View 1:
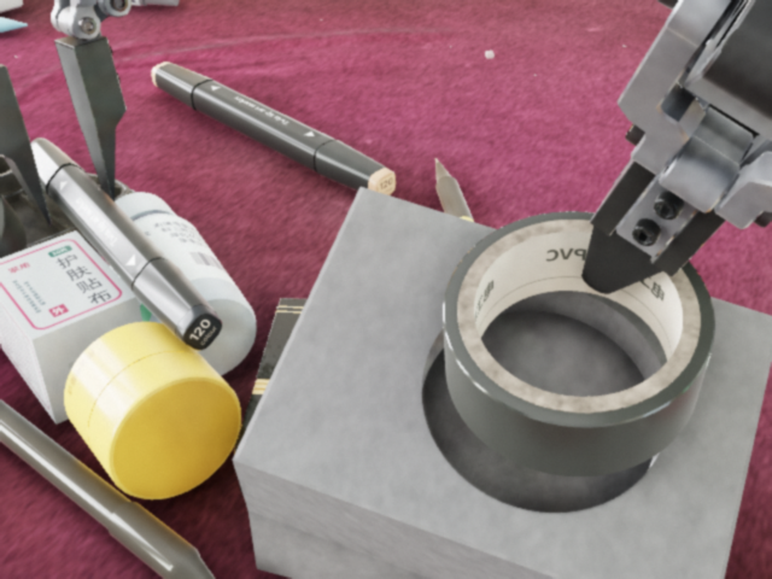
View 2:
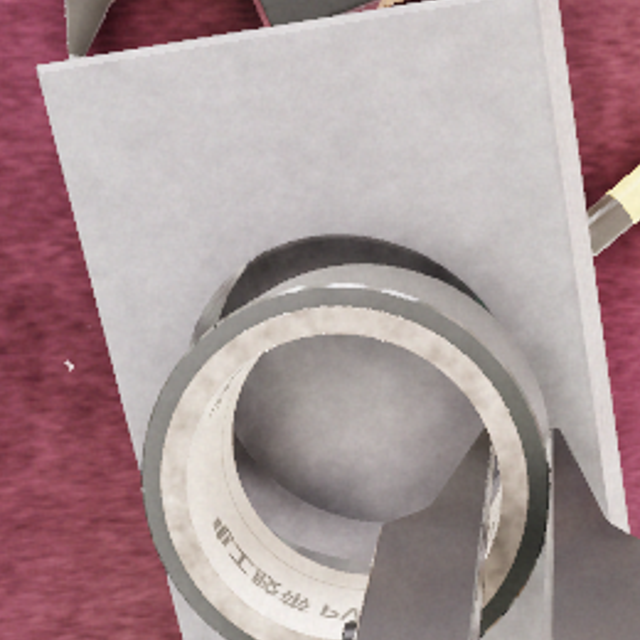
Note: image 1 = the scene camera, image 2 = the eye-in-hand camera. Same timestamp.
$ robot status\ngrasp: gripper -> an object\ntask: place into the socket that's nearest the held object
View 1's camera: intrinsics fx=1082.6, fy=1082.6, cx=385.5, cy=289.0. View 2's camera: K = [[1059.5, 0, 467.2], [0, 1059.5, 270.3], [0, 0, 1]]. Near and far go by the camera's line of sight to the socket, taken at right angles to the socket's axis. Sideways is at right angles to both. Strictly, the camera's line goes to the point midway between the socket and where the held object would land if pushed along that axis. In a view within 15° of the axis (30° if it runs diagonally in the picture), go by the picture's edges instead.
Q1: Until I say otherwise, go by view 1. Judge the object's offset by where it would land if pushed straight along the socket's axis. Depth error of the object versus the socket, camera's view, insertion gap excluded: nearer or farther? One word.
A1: farther
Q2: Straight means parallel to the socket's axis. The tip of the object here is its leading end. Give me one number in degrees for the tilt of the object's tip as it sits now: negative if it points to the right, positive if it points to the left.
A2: -7.4°
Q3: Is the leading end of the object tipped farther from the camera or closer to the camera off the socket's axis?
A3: closer
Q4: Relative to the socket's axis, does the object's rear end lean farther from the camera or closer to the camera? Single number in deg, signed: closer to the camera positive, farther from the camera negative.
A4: -6.1
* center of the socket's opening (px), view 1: (545, 392)
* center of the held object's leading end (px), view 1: (570, 366)
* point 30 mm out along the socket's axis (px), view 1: (565, 333)
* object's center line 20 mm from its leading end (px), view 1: (576, 314)
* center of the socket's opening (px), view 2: (351, 404)
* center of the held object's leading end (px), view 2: (368, 443)
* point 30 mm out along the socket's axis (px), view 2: (294, 489)
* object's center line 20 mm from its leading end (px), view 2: (344, 485)
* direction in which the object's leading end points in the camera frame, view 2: [0.07, -0.13, 0.99]
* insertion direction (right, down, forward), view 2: [0.16, -0.27, 0.95]
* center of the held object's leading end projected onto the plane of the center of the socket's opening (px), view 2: (380, 421)
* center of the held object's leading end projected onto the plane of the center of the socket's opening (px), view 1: (565, 381)
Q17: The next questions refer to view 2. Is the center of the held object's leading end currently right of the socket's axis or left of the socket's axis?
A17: right
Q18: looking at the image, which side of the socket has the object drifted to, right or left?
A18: right
